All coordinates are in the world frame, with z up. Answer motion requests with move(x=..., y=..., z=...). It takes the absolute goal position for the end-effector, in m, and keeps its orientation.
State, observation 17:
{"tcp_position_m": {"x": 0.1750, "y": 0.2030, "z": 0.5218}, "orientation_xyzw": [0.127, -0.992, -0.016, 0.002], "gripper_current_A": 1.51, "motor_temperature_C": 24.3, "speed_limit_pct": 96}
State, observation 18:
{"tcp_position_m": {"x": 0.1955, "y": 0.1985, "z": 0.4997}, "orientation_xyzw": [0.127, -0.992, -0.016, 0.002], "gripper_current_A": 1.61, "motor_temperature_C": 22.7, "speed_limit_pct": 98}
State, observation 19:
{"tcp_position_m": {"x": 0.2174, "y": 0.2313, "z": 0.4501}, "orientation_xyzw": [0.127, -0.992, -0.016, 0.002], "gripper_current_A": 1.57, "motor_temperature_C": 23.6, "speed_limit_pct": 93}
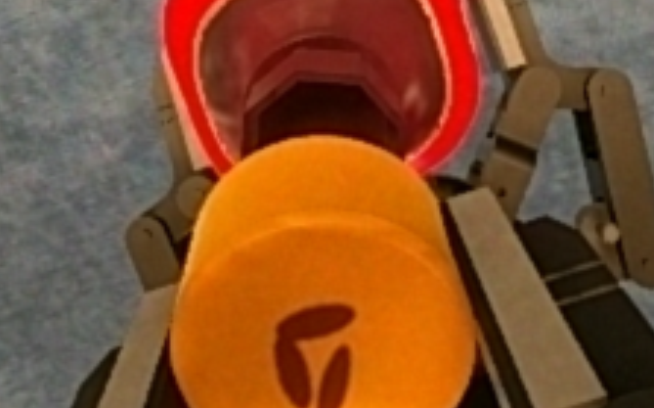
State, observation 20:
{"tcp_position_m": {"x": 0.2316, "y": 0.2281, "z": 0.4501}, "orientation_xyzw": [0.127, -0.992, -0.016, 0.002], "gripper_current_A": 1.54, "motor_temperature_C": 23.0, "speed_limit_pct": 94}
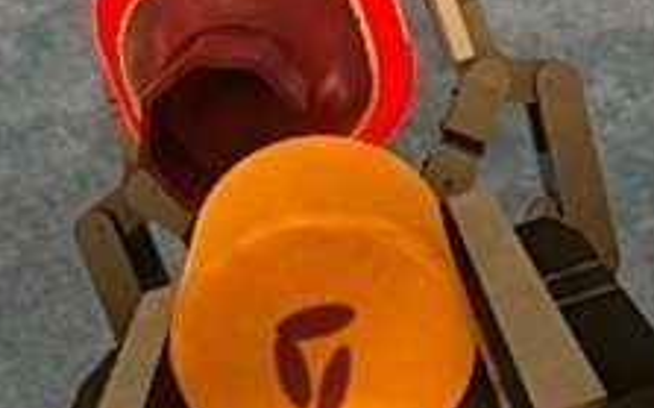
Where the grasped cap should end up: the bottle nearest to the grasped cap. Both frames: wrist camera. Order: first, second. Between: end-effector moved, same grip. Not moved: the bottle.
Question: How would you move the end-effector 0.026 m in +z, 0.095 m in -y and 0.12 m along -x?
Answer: move(x=0.1116, y=0.1331, z=0.4761)
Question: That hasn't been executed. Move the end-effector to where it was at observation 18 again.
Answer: move(x=0.1955, y=0.1985, z=0.4997)
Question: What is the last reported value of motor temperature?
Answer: 23.0 C
